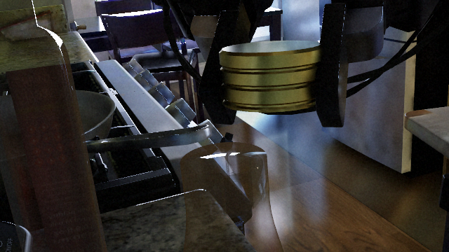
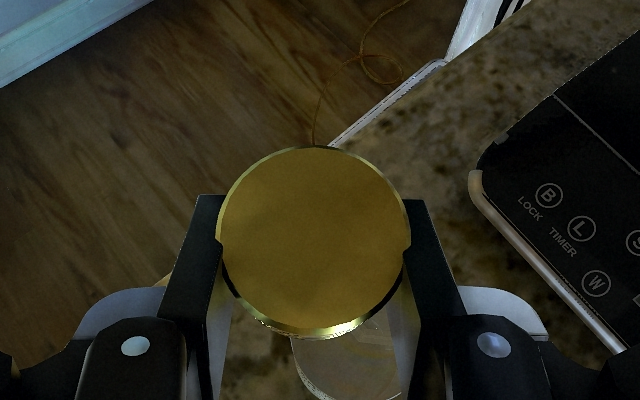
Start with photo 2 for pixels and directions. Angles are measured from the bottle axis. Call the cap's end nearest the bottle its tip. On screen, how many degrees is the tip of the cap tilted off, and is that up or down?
4.8°, up

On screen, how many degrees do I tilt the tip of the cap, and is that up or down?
4.8°, down

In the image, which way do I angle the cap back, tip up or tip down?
Tip down

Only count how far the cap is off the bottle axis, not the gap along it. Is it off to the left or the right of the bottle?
left

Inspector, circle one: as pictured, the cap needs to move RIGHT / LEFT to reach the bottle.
Right

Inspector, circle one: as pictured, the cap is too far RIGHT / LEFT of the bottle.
Left
